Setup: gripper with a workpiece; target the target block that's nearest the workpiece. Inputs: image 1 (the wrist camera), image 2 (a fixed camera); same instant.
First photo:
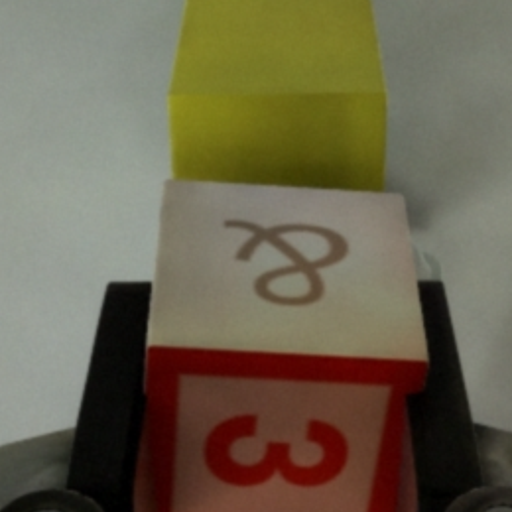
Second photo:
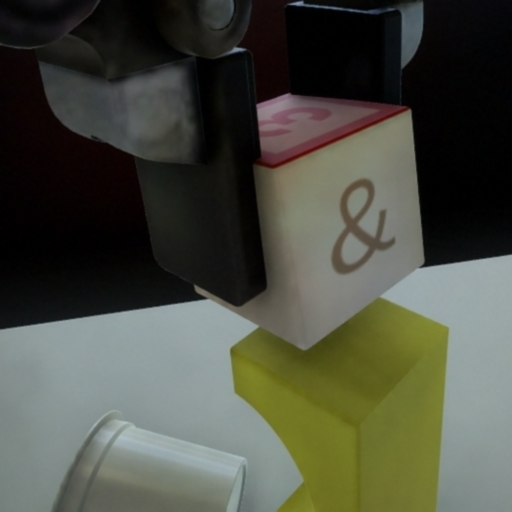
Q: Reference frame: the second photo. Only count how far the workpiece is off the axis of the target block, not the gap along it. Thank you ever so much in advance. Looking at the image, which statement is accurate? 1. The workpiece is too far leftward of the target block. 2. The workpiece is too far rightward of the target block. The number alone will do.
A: 1
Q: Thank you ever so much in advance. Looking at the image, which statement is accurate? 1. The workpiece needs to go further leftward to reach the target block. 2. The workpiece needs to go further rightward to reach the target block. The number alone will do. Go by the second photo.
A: 2
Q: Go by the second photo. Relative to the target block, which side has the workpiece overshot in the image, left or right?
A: Left
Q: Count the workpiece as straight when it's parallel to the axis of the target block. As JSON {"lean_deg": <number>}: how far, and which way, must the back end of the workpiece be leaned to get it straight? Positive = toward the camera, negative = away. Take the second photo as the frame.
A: {"lean_deg": 4}
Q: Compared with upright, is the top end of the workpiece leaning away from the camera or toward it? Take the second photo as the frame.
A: away
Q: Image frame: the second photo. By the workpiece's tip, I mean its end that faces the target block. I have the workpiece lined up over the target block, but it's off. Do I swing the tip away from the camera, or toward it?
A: Away from the camera.
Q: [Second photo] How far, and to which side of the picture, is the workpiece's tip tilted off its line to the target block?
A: 6° to the right
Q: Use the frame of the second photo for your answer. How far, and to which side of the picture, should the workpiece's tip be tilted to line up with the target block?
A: 6° to the left
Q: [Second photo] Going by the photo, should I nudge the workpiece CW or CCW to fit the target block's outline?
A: Nudge it 6° CCW.
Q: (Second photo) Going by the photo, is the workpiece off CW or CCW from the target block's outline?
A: It's off 6° CW.
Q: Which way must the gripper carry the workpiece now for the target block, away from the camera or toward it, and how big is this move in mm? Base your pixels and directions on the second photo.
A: Toward the camera, 5.5 mm.
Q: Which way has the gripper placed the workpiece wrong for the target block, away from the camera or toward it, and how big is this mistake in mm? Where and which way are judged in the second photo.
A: Away from the camera, 5.5 mm.
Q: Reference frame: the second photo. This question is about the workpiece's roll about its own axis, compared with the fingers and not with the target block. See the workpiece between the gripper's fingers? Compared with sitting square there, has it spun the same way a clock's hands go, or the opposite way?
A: It has spun the same way as a clock's hands, by 5°.
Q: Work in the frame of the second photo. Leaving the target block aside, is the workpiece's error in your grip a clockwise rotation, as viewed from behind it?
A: Yes
